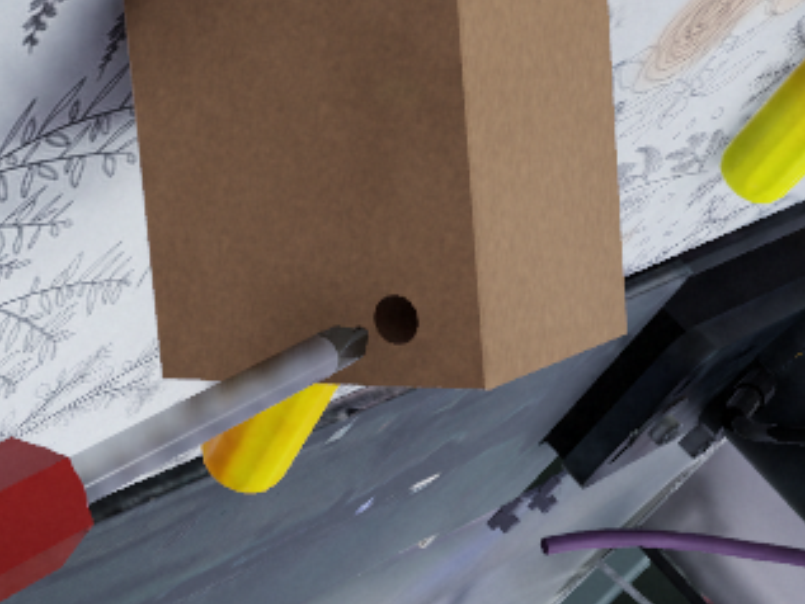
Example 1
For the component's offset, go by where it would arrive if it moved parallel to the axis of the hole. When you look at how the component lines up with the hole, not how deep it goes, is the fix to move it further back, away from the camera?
Yes

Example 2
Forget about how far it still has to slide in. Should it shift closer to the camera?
No

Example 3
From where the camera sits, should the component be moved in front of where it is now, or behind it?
behind

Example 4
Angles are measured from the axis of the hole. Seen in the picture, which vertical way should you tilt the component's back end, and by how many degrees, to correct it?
Up, 5°

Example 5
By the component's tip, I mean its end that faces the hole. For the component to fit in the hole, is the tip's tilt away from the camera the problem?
Yes

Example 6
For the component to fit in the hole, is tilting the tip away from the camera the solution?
No
